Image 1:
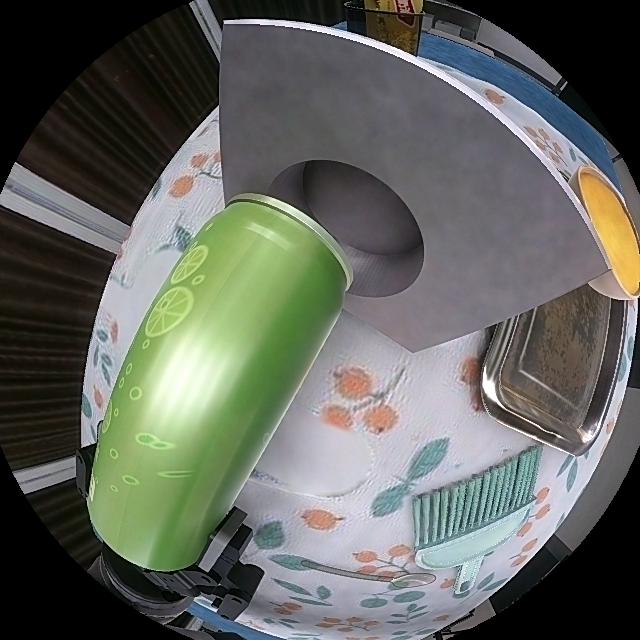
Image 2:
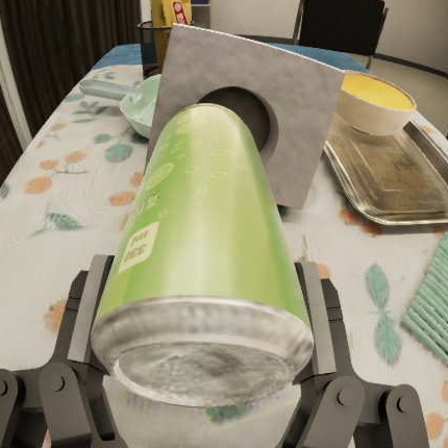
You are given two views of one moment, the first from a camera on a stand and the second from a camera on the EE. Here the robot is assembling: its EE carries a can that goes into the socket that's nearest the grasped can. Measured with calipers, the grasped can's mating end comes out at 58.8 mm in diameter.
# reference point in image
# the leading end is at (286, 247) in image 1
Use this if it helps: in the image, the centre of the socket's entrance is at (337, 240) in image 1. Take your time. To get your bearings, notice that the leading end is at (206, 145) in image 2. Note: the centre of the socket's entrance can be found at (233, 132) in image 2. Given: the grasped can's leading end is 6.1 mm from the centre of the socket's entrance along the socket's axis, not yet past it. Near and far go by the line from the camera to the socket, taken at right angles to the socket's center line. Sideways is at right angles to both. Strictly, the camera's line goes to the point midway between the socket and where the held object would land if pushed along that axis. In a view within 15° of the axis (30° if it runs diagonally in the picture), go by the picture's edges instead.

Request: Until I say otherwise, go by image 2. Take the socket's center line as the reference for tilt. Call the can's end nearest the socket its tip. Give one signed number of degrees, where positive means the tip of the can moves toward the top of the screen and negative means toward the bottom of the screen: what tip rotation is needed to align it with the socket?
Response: -10
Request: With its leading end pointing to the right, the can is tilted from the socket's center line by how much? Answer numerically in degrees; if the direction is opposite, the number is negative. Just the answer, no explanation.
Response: +1
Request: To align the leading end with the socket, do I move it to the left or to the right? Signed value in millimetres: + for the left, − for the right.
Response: -17.2
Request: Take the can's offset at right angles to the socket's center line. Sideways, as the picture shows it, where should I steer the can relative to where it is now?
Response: Further right
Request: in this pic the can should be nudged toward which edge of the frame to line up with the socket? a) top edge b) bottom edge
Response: a
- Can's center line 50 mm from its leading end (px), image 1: (213, 364)
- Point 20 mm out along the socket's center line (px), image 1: (308, 282)
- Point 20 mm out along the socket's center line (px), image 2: (236, 138)
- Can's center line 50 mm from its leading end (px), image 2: (204, 186)
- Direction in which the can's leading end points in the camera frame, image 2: [0.03, -0.57, 0.82]
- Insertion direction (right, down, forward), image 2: [0.01, -0.41, 0.91]
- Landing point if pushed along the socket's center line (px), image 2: (206, 143)
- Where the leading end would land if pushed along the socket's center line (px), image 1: (295, 237)
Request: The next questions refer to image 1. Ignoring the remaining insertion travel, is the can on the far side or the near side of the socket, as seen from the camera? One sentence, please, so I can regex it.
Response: It is on the far side.
